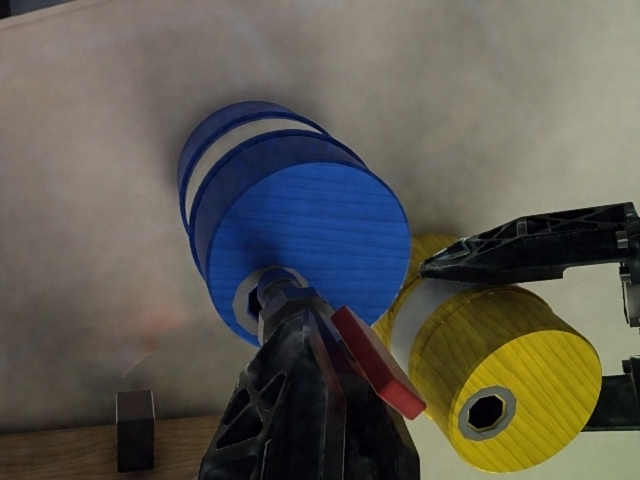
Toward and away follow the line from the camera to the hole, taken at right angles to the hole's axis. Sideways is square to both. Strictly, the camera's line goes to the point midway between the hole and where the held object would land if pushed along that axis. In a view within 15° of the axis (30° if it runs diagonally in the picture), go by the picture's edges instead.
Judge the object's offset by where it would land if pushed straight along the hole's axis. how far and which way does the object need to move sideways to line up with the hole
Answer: 2.9 mm left
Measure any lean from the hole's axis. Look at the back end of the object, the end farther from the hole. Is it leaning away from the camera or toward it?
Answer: Away
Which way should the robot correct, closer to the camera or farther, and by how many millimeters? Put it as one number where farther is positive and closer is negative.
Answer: +6.3 mm
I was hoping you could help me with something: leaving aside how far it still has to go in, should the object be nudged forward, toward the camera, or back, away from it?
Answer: back
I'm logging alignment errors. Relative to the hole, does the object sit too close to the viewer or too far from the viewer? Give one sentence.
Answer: It sits too close to the viewer.
